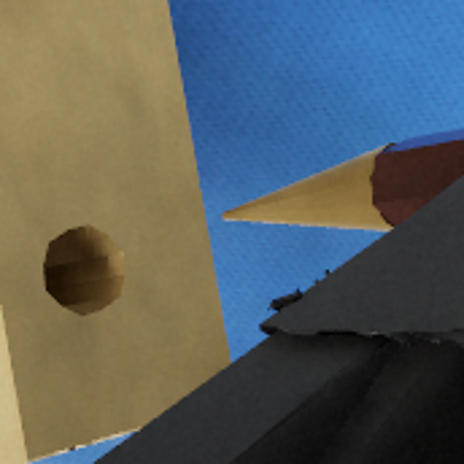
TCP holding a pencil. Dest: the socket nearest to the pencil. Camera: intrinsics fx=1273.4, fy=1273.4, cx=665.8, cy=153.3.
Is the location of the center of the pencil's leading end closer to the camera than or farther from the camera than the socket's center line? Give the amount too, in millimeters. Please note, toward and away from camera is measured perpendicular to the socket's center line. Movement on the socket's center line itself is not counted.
1.6 mm farther
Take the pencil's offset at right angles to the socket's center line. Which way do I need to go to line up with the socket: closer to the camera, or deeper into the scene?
Closer to the camera.
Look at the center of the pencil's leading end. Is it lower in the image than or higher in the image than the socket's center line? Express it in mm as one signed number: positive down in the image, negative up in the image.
-2.1
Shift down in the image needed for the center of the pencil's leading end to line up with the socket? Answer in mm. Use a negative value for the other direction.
2.1
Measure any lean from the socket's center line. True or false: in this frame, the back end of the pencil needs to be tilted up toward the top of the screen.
True
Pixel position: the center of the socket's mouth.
[85, 269]
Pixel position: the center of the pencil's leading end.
[224, 215]
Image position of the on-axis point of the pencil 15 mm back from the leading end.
[355, 194]
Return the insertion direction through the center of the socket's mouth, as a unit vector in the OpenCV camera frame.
[-0.83, 0.16, 0.54]
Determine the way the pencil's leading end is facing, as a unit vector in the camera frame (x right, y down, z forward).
[-0.84, 0.13, 0.52]
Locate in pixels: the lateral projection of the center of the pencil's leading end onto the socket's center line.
[213, 244]
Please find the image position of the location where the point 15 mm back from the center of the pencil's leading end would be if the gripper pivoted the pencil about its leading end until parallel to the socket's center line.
[351, 188]
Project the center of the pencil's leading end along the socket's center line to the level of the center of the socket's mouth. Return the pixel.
[96, 243]
